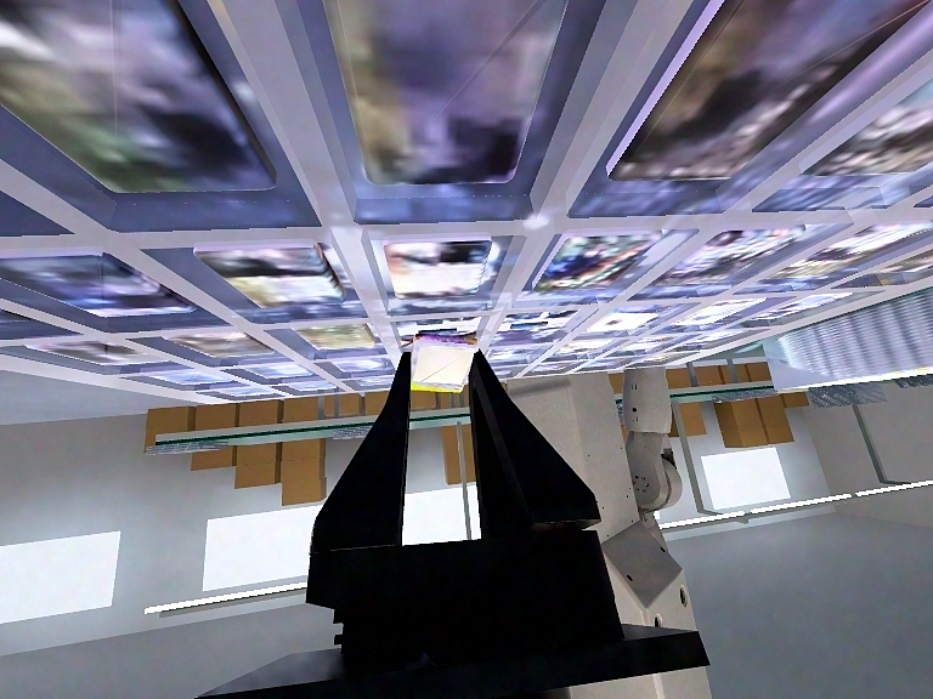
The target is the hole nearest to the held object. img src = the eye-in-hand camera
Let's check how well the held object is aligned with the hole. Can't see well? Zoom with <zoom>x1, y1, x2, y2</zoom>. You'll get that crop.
<zoom>360, 280, 540, 460</zoom>
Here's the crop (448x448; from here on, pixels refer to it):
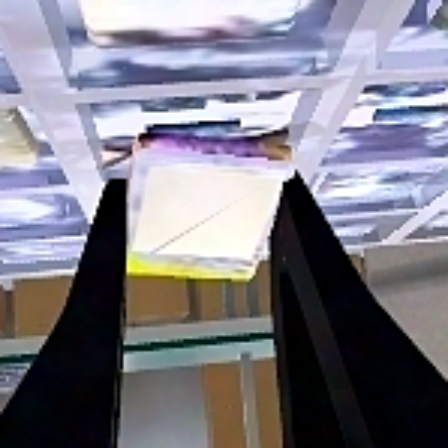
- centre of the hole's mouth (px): (198, 141)
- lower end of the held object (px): (198, 199)
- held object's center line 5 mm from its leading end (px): (200, 222)
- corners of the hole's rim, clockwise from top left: (73, 103), (326, 87), (288, 168), (101, 182)
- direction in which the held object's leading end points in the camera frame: [-0.11, -0.74, 0.67]
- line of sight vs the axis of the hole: 74°
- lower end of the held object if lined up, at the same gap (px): (202, 190)
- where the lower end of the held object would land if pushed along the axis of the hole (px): (194, 152)

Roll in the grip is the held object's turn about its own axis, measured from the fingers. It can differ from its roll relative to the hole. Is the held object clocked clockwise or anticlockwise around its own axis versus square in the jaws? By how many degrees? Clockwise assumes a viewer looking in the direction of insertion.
clockwise, 7°

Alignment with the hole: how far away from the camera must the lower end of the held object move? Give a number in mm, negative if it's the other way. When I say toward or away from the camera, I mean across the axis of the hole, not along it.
-6.8

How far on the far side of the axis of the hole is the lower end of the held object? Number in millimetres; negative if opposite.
6.8

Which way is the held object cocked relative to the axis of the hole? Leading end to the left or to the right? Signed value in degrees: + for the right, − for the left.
0

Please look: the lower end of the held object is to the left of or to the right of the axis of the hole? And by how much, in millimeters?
left, 0.8 mm

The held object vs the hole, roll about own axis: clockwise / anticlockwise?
clockwise

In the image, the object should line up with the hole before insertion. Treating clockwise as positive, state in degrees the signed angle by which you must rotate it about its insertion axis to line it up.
-12°

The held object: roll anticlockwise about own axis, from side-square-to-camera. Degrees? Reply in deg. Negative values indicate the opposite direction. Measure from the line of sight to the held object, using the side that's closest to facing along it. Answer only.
-14

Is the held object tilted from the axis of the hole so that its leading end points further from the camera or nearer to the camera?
further

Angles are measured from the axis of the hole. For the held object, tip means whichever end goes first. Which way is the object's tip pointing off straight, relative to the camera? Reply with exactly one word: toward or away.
away
